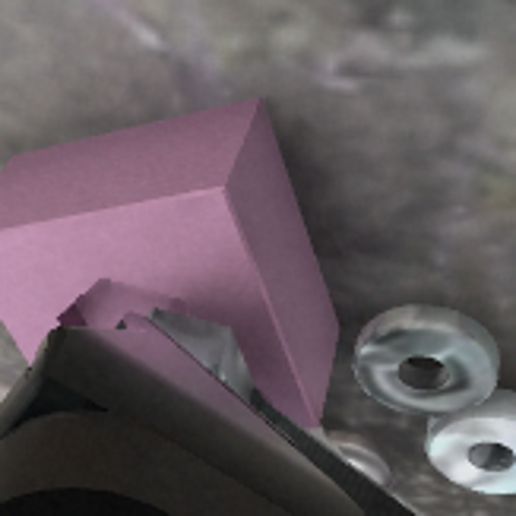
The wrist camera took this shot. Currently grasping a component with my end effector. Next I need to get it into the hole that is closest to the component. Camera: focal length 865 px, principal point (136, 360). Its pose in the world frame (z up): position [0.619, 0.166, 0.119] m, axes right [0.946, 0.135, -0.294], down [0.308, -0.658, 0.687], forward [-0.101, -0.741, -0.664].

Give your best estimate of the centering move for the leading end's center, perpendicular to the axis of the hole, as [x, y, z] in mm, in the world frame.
[-8.2, -1.6, 0.0]
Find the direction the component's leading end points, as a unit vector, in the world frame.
[-0.04, -0.09, -1.00]
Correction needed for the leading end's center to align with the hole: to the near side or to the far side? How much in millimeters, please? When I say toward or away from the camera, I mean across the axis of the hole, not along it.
Far side, 2 mm
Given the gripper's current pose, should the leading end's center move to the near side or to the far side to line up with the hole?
Far side
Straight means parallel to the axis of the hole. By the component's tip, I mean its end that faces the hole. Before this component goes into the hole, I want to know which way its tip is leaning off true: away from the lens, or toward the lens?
Away from the lens
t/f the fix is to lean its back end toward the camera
false
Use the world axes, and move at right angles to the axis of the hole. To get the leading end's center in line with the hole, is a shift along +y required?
No
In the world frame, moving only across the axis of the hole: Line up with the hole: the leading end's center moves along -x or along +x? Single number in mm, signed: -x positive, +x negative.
8
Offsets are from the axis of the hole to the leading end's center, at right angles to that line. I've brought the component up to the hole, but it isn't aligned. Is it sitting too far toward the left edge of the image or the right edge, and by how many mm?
The right edge, 8 mm
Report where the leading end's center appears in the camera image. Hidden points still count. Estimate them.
(183, 363)
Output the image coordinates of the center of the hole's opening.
(134, 341)
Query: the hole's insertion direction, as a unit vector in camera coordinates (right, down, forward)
[0.29, -0.69, 0.66]
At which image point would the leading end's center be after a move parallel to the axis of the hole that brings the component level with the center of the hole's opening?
(187, 350)
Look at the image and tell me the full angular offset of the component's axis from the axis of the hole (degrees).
5°
